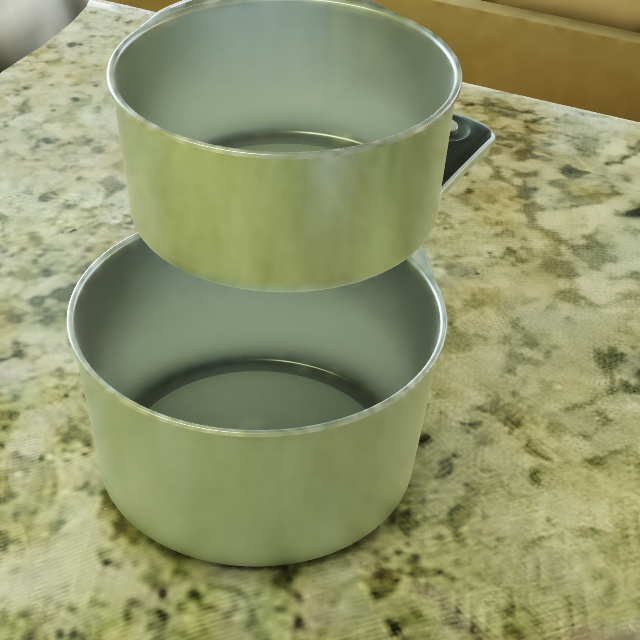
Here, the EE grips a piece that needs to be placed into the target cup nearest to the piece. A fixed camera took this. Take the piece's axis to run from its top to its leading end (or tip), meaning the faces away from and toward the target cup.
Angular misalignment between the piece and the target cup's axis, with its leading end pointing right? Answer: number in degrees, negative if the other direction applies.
1

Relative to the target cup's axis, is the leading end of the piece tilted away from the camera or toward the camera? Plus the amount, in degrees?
toward, 1°
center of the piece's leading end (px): [284, 209]
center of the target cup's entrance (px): [258, 308]
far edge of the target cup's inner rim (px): [260, 210]
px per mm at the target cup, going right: 4.4
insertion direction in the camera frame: [-0.03, 0.80, 0.60]
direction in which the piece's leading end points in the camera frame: [-0.02, 0.81, 0.59]
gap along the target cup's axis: 26.6 mm
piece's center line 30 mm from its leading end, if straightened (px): [286, 86]
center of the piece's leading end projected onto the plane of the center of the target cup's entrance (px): [282, 307]
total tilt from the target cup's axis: 1°
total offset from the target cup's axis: 5.6 mm
